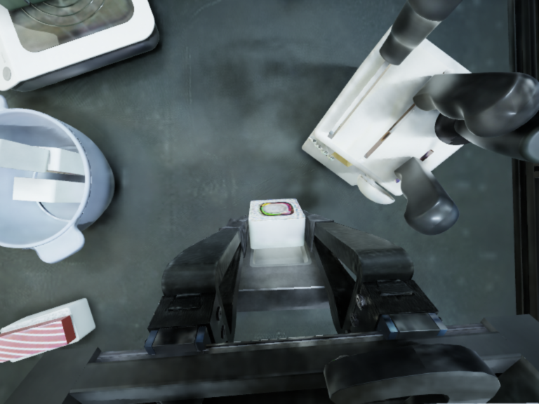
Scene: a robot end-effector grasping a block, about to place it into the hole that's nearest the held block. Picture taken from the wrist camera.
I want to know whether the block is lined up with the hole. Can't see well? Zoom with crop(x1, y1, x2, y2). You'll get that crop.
crop(240, 180, 340, 280)
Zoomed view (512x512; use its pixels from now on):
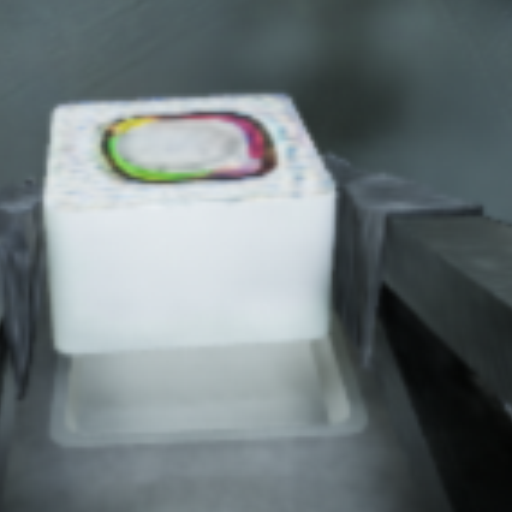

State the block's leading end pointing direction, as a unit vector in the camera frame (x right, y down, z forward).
[0.02, 0.92, 0.39]

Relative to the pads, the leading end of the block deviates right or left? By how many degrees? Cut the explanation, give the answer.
0 degrees

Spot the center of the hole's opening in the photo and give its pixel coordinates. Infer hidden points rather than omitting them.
(200,340)

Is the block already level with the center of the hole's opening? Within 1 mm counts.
no

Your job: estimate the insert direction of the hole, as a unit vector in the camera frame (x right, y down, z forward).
[0.03, 0.91, 0.41]

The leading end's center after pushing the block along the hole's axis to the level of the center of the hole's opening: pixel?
(183,333)

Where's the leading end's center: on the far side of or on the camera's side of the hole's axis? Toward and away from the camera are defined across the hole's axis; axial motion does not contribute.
far side

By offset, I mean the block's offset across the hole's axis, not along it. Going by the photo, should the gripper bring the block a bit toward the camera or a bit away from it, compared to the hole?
A bit toward the camera, 2 mm.

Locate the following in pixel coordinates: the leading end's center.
(182,275)

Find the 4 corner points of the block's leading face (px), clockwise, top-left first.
(58,221), (283,209), (335,342), (53,359)

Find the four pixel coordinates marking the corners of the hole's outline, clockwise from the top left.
(76,273), (308,265), (356,424), (64,435)

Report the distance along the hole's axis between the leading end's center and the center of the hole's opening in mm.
11 mm

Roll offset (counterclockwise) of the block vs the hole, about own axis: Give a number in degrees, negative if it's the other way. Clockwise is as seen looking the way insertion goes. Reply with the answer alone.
+2

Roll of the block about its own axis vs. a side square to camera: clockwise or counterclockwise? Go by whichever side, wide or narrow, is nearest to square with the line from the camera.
counterclockwise

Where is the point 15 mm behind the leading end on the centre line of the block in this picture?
(181,186)

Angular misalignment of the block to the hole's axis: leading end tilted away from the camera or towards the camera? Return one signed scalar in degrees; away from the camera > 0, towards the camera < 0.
-1

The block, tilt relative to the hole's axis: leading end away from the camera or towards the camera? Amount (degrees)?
1 degree towards

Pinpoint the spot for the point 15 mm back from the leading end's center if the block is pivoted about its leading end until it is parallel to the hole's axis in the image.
(180,187)
